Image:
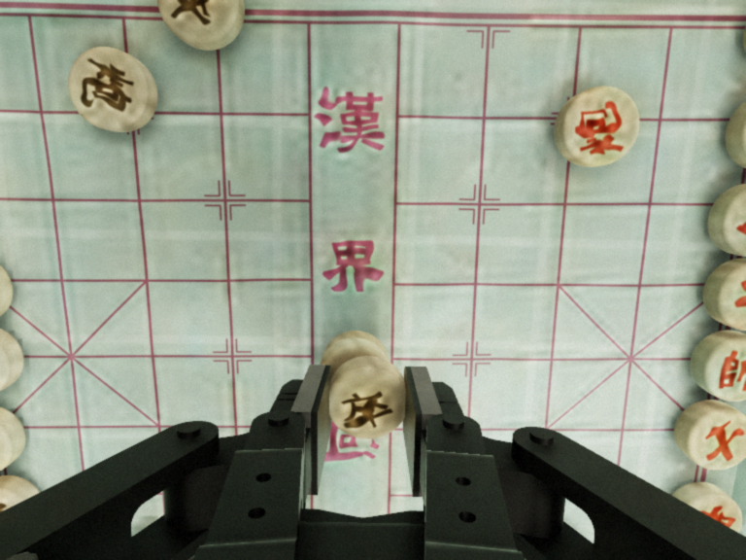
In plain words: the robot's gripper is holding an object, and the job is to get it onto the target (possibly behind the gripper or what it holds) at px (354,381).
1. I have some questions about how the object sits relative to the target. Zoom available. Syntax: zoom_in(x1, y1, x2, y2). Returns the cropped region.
zoom_in(270, 290, 460, 480)
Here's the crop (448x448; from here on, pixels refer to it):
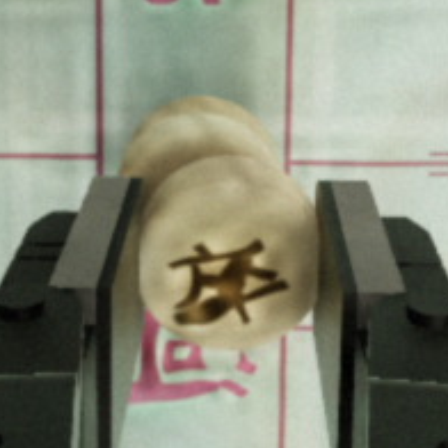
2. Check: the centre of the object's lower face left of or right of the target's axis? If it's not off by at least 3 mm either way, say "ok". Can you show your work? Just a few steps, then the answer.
Leading end at [229, 234], target at [198, 216]
Gap along the axis ≈ 4.8 mm
Pushed straight on, it lands at [229, 219]
Its miss has a component of 31.6 px right
Scale that way ≈ 7.03 px/mm
Offset = 31.6 / 7.03 = 4.5 mm
=> right
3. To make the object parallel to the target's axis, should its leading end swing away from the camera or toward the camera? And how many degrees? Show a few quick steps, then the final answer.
If it were straight, the object would be seen about 24° from end-on
It's seen about 30° from end-on
Its back end leans 30 - 24 = 6° away from the camera, so its leading end points toward the camera
=> away, 6°
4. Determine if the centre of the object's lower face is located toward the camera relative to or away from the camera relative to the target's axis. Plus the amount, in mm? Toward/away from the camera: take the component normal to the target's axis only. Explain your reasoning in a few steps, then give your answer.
Leading end at [229, 234], target at [198, 216]
Gap along the axis ≈ 4.8 mm
Pushed straight on, it lands at [229, 219]
Its miss has a component of 2.6 px away from the camera
Scale that way ≈ 6.59 px/mm
Offset = 2.6 / 6.59 = 0.4 mm
=> away, 0.4 mm
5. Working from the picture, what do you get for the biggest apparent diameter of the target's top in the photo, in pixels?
175 px
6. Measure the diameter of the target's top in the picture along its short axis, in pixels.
161 px
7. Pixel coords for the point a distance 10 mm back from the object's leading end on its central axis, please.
[229, 273]
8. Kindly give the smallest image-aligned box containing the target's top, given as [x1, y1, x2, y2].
[110, 135, 285, 296]
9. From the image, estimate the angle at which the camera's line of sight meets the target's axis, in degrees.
24°
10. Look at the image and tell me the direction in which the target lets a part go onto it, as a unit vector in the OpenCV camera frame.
[-0.01, -0.20, 0.98]
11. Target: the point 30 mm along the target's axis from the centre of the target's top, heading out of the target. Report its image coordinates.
[191, 321]
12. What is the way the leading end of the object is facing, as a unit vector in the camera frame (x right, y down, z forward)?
[0.00, -0.29, 0.96]
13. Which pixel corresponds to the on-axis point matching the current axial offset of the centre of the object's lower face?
[197, 230]
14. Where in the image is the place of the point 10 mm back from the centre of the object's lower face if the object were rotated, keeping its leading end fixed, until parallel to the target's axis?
[229, 266]
